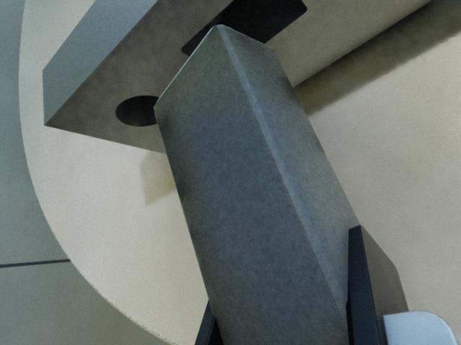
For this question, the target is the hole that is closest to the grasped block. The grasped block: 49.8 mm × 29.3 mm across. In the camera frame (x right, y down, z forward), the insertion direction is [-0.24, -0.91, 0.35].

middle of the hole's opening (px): [242, 30]

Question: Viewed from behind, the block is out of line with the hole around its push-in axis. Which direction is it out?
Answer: Counterclockwise

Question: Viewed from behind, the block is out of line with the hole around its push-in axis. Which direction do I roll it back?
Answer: Clockwise
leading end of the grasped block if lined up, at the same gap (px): [253, 60]
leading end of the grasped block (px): [208, 74]
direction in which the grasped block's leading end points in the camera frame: [-0.32, -0.88, 0.35]
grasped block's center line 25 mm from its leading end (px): [227, 123]
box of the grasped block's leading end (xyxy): [153, 19, 268, 112]

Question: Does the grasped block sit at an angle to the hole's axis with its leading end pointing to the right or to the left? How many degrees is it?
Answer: 5° left

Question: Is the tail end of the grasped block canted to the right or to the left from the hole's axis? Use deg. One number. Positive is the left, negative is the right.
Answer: -5
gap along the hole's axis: 16.9 mm

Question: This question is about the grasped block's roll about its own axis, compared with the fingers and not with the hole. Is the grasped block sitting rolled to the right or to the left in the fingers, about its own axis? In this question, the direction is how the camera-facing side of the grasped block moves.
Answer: left
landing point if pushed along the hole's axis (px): [200, 43]

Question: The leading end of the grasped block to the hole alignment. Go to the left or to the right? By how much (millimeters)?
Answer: 19.3 mm right
